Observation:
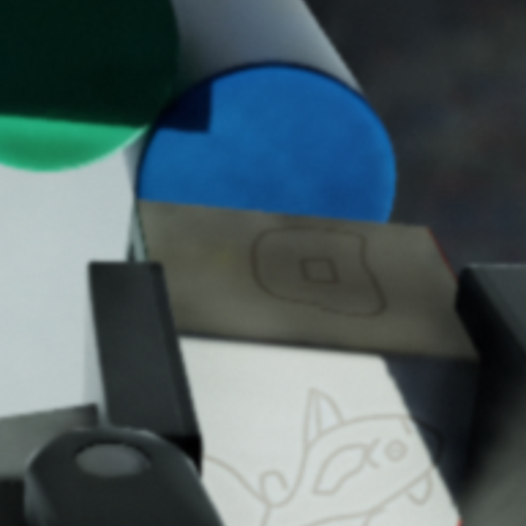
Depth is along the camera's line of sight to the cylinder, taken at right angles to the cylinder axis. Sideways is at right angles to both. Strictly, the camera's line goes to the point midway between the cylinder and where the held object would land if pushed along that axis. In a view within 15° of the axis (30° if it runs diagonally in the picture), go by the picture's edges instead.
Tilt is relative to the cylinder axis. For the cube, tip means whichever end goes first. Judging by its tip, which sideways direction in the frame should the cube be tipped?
Left
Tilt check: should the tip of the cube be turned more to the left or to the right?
left
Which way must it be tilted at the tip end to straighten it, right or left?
left
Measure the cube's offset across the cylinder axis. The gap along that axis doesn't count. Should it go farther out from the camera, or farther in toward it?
Farther in toward the camera, 7.0 mm.
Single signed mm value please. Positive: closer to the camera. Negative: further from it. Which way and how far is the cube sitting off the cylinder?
-7.0
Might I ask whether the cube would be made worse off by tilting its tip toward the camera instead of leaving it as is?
Yes
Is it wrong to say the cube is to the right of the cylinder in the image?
Yes
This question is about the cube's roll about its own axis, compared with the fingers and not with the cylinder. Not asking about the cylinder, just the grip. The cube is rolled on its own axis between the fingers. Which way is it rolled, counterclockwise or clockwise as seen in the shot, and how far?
Clockwise, 5.3°
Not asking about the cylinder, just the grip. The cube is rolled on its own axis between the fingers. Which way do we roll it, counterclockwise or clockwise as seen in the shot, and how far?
Counterclockwise, 5.3°
